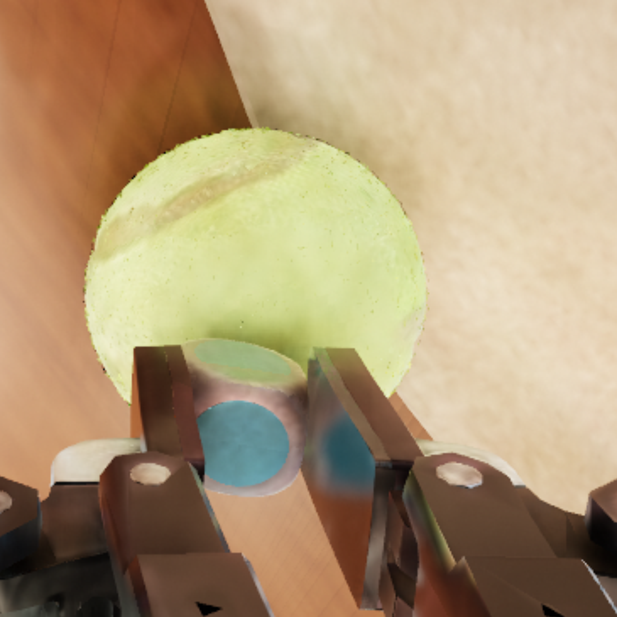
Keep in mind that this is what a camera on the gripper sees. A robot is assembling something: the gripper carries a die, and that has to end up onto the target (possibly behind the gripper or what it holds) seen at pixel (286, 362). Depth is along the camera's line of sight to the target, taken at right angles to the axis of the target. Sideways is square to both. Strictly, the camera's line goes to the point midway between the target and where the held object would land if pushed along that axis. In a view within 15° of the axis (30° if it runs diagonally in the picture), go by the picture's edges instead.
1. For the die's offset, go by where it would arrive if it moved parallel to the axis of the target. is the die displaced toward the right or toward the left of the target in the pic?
toward the left
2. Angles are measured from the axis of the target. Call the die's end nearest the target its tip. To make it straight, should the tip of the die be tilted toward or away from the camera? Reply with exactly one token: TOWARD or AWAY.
TOWARD
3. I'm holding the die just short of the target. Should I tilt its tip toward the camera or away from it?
Toward the camera.
